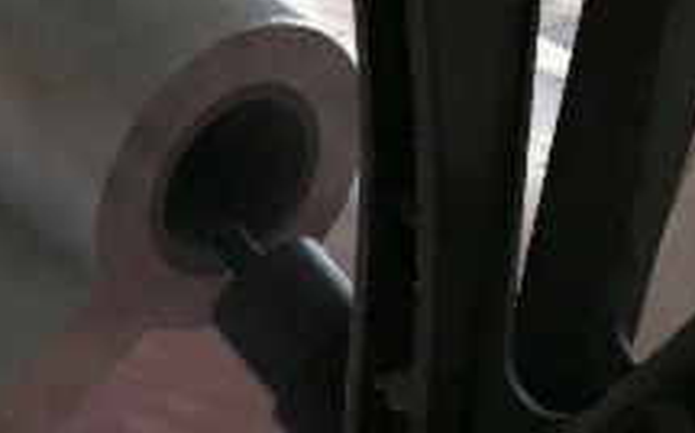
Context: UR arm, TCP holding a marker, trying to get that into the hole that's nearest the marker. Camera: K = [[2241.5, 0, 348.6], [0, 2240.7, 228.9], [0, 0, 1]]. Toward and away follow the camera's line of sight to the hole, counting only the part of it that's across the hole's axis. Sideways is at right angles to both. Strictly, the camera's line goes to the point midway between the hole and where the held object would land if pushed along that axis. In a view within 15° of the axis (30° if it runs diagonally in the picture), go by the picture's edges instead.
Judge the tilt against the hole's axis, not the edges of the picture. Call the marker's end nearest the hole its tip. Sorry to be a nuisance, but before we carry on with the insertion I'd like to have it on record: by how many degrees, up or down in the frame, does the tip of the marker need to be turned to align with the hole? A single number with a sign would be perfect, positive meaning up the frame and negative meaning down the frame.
-12°

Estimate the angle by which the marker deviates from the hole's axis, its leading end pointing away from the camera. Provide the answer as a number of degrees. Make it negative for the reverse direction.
-12

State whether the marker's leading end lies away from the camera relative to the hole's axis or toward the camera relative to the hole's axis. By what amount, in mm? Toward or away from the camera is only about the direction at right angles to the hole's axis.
Toward, 1 mm

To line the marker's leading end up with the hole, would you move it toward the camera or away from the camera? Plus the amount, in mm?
Away, 1 mm
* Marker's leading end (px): [215, 227]
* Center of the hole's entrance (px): [237, 181]
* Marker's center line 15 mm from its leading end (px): [317, 347]
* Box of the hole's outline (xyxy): [164, 99, 307, 261]
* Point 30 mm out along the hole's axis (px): [468, 348]
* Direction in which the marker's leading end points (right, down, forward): [-0.60, -0.68, 0.43]
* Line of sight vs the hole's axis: 50°
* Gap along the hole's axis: 2 mm
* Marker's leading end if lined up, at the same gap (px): [252, 192]
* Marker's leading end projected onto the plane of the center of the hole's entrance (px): [200, 215]
